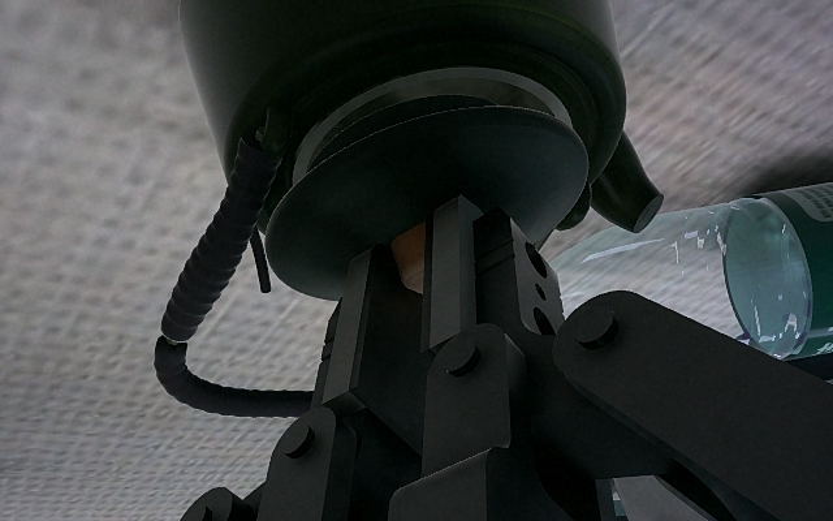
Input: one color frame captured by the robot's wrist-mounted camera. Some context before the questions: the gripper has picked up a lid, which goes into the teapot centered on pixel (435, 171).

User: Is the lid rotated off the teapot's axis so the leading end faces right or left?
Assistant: left
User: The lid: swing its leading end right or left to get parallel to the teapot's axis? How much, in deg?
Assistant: right, 5°
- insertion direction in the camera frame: [-0.19, -0.84, 0.51]
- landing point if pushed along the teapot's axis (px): (405, 139)
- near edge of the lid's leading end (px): (396, 102)
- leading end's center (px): (412, 165)
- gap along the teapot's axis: 7 mm
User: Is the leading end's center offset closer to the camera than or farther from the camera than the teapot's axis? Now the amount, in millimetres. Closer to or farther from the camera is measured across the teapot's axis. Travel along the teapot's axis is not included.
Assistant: closer, 13 mm
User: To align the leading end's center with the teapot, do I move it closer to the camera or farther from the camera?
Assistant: farther
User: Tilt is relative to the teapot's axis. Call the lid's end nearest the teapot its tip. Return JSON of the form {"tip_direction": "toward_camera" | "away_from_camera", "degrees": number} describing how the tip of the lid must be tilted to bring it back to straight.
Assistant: {"tip_direction": "away_from_camera", "degrees": 6}
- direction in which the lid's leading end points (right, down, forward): [-0.28, -0.86, 0.42]
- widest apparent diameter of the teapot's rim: 261 px
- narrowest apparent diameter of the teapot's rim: 157 px
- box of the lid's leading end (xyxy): [304, 93, 516, 225]
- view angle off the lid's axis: 59°
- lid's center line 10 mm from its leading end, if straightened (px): (422, 208)
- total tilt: 8°
